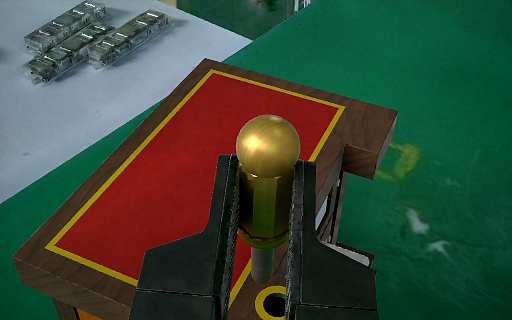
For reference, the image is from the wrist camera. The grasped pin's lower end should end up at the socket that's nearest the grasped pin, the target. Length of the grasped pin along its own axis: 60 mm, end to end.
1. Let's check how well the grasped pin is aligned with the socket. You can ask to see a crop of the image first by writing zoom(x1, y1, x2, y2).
zoom(180, 140, 360, 320)
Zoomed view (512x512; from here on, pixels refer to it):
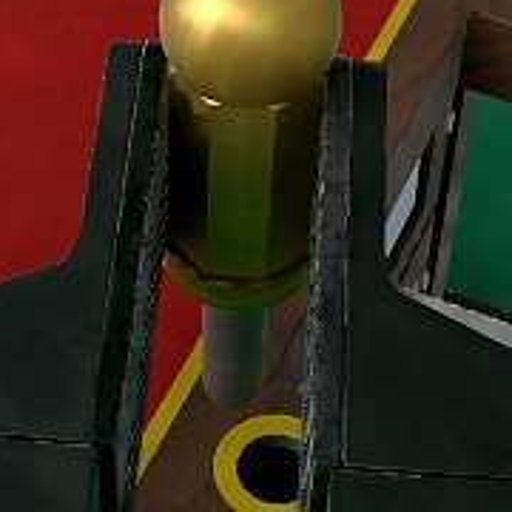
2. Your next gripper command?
Swing the grasped pin's tail end 5° away from the camera, pivoting on its bottom. Shift the grasped pin 5 mm right and 3 mm towards the camera. Then slide it straight in.
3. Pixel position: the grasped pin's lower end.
(231,393)
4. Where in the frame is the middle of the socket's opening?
(277,468)
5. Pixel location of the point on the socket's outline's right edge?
(314,470)
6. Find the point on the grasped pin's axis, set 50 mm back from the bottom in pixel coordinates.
(249,46)
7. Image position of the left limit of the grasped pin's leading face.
(206,391)
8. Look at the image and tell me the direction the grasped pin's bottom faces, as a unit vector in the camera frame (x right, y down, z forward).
[-0.02, 0.68, 0.73]
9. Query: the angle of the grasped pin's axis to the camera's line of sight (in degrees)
32°
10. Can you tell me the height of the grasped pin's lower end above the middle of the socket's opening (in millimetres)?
7 mm
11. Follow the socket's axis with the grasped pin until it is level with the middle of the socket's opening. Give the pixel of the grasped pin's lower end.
(229,437)
